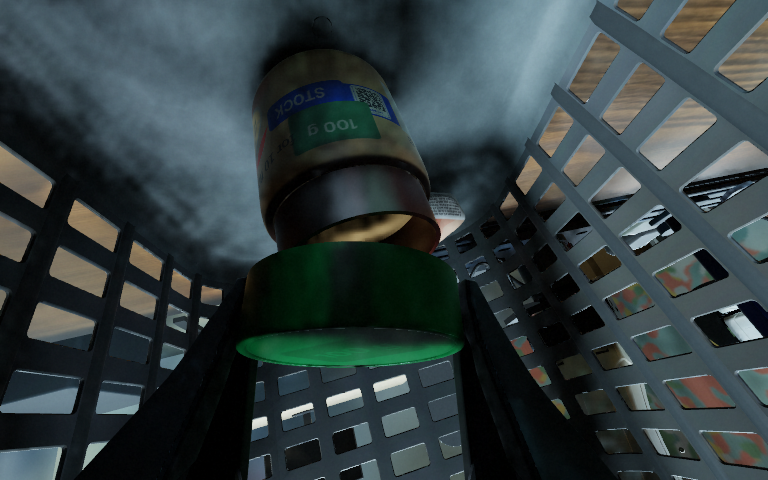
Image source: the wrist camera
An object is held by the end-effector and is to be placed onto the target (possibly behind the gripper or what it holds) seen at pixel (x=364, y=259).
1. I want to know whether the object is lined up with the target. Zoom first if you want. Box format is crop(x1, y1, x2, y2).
crop(70, 60, 460, 450)
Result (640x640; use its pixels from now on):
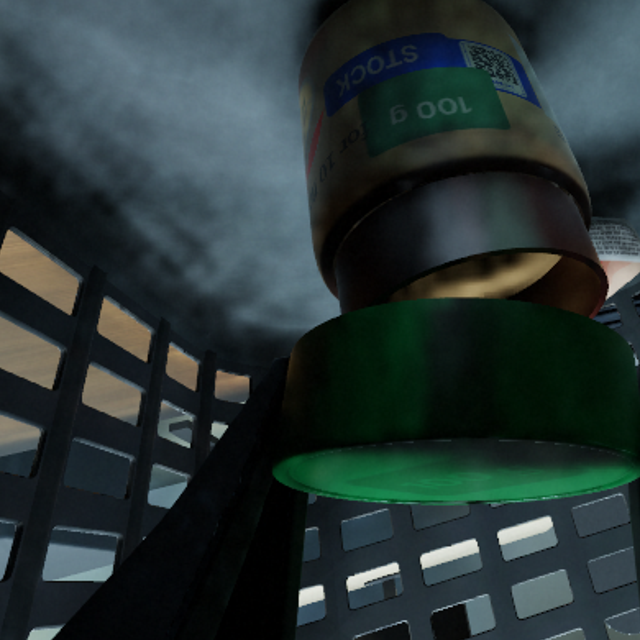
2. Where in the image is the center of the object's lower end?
[467, 375]
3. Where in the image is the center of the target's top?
[483, 327]
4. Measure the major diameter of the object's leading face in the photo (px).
343 px
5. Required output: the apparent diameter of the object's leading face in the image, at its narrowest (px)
124 px
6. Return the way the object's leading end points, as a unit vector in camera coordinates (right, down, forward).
[-0.03, -0.87, 0.48]
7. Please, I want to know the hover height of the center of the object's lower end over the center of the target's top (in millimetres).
11.8 mm
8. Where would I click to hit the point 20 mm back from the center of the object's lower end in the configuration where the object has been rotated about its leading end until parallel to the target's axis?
[491, 474]
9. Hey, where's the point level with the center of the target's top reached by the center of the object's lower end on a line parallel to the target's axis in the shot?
[454, 325]
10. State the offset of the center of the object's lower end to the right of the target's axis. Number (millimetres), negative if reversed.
-5.9
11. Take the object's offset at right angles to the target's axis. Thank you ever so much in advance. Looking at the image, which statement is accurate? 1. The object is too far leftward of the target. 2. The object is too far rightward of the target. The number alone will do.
1
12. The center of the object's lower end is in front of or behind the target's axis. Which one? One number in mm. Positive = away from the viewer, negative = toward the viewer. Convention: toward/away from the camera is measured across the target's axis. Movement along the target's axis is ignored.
-4.6
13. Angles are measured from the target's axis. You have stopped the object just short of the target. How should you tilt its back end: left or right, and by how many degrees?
Right, 14°
